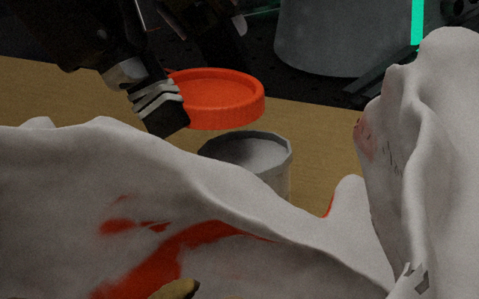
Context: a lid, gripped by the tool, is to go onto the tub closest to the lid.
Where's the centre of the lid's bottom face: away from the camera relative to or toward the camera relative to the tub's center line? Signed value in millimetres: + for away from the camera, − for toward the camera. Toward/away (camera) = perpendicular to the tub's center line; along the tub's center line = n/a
3.5
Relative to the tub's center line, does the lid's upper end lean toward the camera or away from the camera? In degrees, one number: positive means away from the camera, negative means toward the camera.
2
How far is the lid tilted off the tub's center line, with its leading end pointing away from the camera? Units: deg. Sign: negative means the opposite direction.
-2
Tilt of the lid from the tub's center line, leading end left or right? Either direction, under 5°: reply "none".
left
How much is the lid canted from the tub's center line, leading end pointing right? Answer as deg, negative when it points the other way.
-6
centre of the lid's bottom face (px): (209, 107)
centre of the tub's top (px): (244, 151)
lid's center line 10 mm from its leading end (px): (209, 87)
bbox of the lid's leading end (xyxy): [153, 86, 265, 130]
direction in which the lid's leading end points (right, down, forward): [-0.02, 0.90, 0.43]
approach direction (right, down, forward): [0.09, 0.88, 0.47]
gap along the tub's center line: 23.4 mm
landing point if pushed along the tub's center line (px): (214, 151)
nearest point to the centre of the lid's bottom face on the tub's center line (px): (239, 107)
